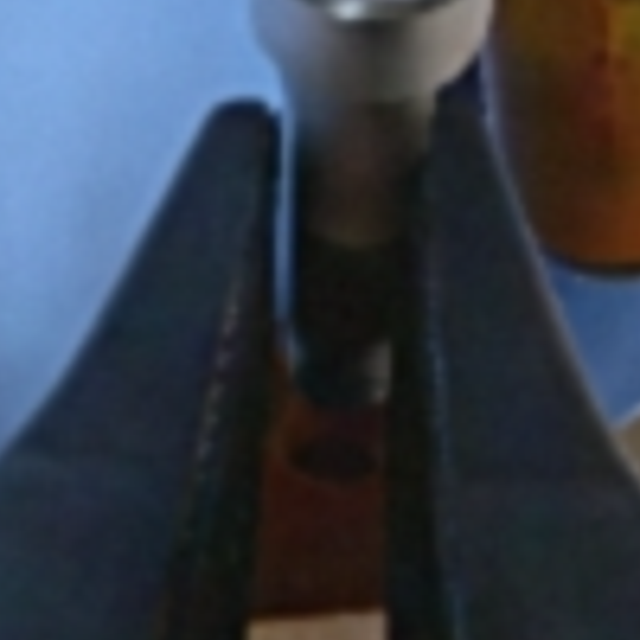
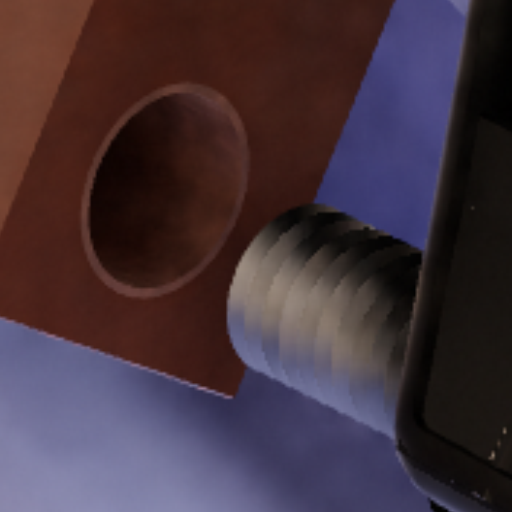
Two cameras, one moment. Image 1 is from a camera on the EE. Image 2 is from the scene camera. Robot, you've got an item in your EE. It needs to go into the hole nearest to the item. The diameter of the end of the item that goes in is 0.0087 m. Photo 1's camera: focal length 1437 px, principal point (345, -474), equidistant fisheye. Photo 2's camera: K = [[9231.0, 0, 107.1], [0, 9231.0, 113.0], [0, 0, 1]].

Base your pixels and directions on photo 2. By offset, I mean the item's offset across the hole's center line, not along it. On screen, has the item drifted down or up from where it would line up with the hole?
Down
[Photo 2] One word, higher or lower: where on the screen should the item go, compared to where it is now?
higher
